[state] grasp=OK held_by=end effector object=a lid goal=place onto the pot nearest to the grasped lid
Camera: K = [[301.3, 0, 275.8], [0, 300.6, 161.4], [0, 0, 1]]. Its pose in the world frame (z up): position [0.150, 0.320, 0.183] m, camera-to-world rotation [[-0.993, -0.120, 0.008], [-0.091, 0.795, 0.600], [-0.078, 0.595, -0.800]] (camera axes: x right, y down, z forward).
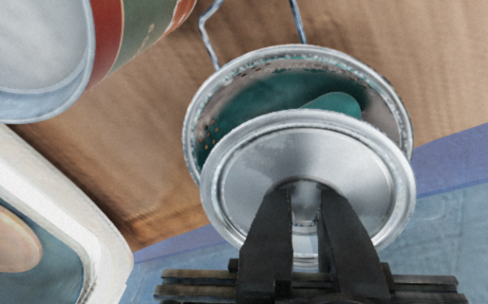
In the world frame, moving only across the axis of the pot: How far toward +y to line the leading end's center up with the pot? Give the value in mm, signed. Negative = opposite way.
-21.6
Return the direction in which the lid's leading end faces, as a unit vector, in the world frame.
[-0.01, 0.01, -1.00]
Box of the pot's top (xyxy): [181, 44, 414, 236]
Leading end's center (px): [304, 201]
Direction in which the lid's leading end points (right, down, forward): [0.09, -0.59, 0.80]
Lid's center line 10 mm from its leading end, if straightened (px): [304, 217]
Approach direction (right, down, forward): [0.08, -0.60, 0.80]
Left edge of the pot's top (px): [183, 159]
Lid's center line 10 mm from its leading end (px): [303, 217]
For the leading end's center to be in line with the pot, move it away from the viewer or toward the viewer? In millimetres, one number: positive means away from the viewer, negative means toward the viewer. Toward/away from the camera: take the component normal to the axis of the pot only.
-22.3
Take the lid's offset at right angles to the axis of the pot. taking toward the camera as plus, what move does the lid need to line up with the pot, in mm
+22.3 mm
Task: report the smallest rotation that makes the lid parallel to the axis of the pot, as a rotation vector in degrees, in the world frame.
[0, -1, 0]
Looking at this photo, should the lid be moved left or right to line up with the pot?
It should be moved left.
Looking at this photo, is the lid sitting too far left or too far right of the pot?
It's sitting too far right.
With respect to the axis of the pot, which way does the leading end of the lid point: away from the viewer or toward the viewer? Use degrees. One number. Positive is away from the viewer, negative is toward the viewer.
0
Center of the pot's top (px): [294, 162]
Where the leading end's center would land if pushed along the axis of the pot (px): [304, 199]
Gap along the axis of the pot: 2.0 mm
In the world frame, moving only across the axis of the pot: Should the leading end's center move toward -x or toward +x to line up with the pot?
+x
